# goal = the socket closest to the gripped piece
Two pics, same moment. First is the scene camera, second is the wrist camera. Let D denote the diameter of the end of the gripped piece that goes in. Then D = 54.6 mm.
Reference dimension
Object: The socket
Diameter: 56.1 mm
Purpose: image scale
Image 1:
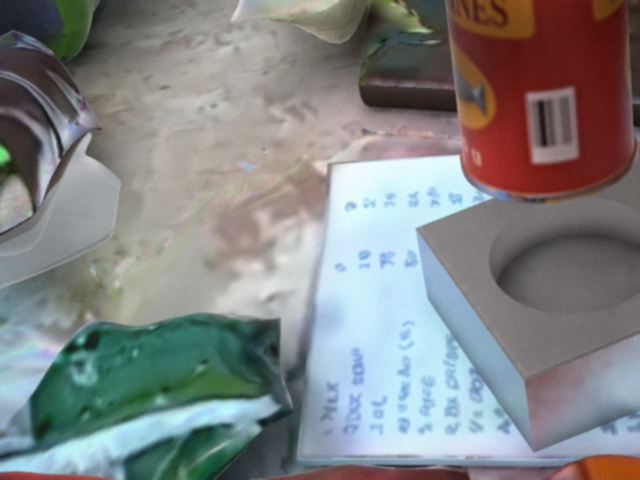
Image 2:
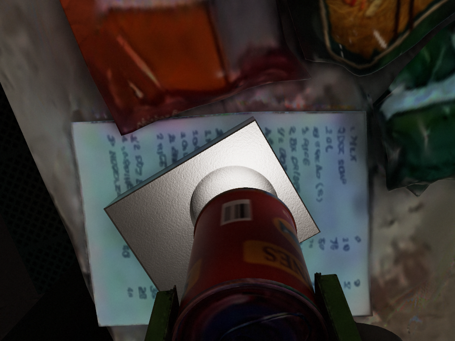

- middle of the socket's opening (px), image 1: [575, 253]
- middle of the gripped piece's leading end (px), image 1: [548, 157]
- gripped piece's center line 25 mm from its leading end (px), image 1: [542, 87]
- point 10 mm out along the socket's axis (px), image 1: [573, 230]
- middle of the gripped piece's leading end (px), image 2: [245, 234]
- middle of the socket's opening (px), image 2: [234, 209]
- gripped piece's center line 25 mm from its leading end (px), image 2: [246, 259]
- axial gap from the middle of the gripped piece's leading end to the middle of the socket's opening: 37.9 mm
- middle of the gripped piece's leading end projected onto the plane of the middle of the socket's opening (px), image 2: [243, 213]
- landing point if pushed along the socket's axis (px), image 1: [557, 247]
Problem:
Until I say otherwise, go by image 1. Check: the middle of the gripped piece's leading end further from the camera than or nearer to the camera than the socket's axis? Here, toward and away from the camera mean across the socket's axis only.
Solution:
further
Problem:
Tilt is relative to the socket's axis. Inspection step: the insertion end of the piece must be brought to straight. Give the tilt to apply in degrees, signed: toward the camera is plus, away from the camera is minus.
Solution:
-7.8°
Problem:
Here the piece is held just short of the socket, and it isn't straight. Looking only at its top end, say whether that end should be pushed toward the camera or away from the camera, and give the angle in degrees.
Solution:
Toward the camera, 7.8°
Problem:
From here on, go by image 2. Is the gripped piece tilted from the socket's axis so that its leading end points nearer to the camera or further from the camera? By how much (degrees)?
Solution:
7.8 deg nearer
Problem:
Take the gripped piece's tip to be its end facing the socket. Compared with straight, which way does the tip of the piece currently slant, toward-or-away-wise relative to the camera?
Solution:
Toward the camera
